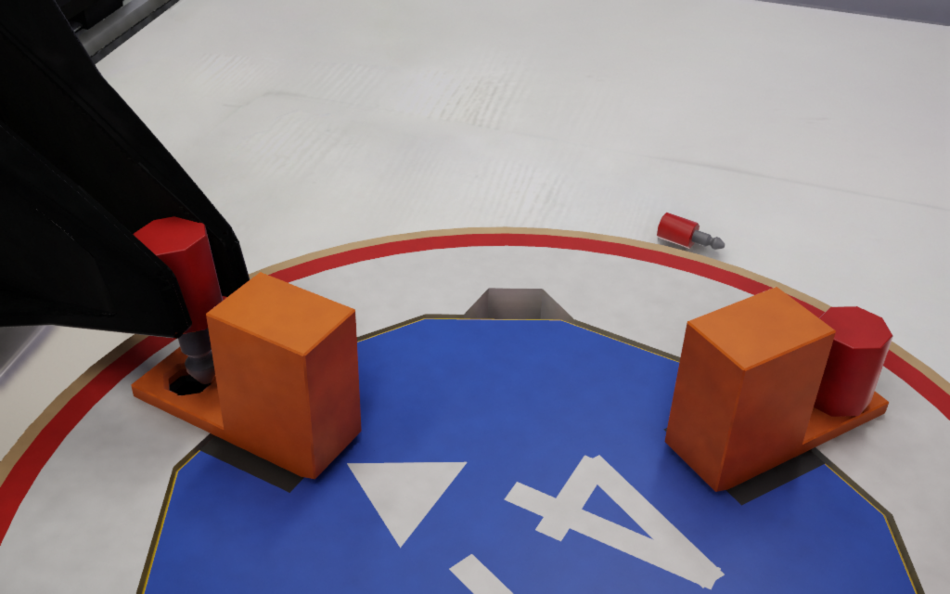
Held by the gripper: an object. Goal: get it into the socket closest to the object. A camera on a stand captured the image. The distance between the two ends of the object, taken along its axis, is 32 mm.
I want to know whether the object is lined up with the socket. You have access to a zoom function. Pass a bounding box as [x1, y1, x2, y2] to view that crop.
[80, 220, 330, 470]
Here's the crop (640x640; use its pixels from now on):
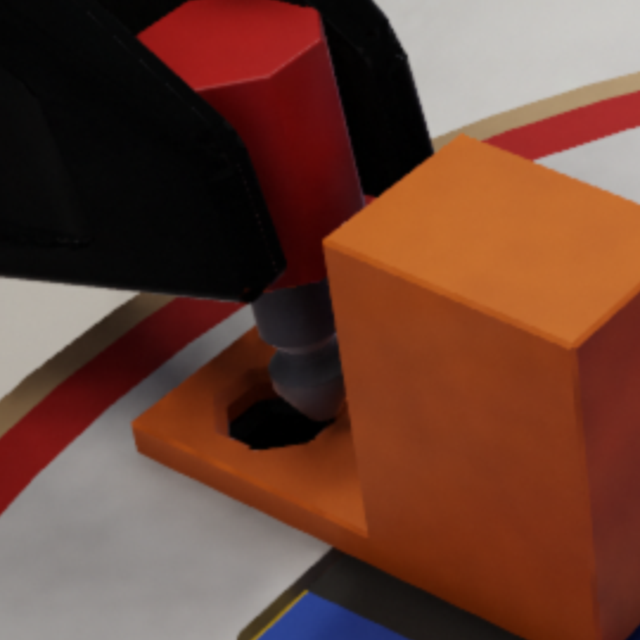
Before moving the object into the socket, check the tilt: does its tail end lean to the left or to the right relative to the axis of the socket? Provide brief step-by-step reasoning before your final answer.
Bottom at x=325, y=412
30 mm back along its center line: x=232, y=55
If it were straight, that would be at x=266, y=67
The difference has a component of 31.4 px to the left
At about 15.87 px/mm, that's 31.4 / 15.87 = 2.0 mm
Its tail end leans asin(2.0 / 30) = 4° that way, so its bottom points to the right
Answer: left
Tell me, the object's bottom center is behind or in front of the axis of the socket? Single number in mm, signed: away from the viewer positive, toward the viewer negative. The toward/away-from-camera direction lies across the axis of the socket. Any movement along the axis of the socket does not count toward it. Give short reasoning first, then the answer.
Bottom at x=325, y=412, socket at x=280, y=405
Gap along the axis ≈ 1.4 mm
Pushed straight in, it lands at x=327, y=427
Its miss has a component of 30.6 px toward the viewer
Scale that way ≈ 9.08 px/mm
Offset = 30.6 / 9.08 = 3.4 mm
Answer: -3.4
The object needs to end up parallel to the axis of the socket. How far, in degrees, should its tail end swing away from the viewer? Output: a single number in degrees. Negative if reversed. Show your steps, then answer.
Bottom at x=325, y=412
30 mm back along its center line: x=232, y=55
If it were straight, that would be at x=266, y=67
The difference has a component of 17.9 px away from the viewer
At about 8.56 px/mm, that's 17.9 / 8.56 = 2.1 mm
Its tail end leans asin(2.1 / 30) = 4° that way, so its bottom points toward the viewer
Answer: -4
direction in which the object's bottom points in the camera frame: [0.06, 0.82, 0.57]
